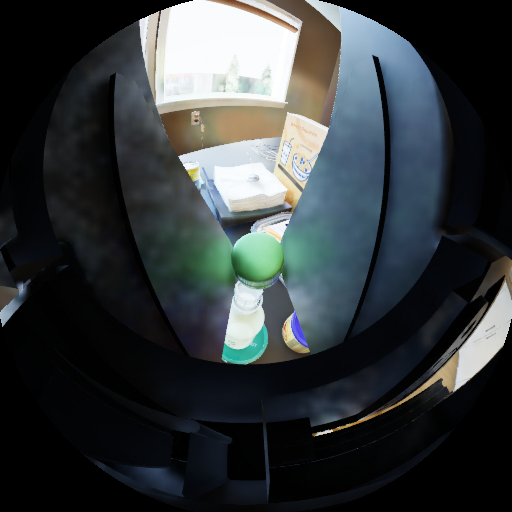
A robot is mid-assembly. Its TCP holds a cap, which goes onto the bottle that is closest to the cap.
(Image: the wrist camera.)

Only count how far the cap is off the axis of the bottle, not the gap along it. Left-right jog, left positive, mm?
1.8 mm

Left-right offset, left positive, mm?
-1.8 mm

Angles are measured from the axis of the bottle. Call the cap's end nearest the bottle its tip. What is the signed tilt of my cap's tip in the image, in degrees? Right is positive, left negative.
5°

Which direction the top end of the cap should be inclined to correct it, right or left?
It should be inclined to the right.

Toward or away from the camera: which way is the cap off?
Toward the camera

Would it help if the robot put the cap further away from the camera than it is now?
Yes

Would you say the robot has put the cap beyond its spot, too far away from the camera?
No

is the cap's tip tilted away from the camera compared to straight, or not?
yes
